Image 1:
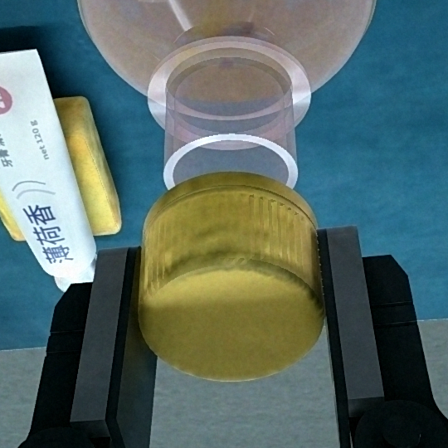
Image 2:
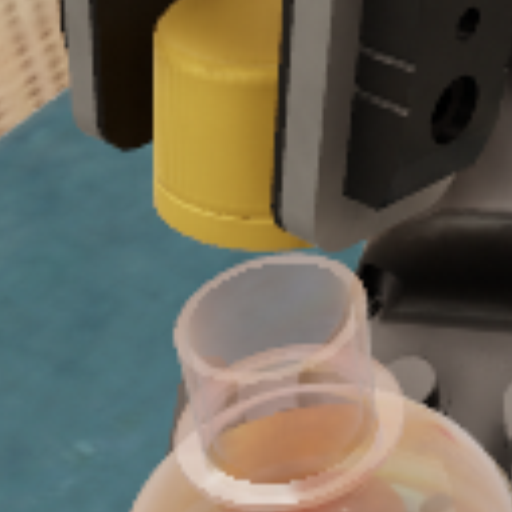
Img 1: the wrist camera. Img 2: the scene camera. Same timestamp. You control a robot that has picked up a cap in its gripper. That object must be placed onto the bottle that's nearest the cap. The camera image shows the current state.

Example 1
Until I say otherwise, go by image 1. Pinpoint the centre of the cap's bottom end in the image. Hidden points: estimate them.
[230, 238]

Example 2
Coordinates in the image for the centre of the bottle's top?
[230, 176]

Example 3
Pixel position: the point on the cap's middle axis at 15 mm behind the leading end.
[231, 302]

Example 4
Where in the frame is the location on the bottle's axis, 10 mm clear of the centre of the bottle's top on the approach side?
[230, 220]

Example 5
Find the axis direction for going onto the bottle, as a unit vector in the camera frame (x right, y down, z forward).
[-0.01, -0.80, 0.60]

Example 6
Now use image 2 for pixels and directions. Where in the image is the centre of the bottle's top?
[267, 315]

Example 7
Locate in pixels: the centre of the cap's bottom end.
[278, 187]

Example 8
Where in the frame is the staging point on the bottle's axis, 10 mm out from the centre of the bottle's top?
[256, 252]

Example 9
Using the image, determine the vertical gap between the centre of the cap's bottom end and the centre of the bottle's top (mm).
16.7

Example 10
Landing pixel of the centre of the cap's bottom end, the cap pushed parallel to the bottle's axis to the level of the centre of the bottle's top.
[295, 297]

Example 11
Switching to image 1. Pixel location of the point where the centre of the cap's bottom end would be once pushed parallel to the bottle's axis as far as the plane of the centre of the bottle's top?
[230, 162]

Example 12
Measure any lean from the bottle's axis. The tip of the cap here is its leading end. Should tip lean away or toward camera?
toward

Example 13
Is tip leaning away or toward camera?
away

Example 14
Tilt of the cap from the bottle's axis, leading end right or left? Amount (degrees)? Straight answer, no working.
0°

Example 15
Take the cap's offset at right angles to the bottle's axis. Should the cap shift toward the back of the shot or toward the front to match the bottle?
Toward the back

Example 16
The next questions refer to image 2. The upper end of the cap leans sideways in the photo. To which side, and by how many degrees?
Right, 11°
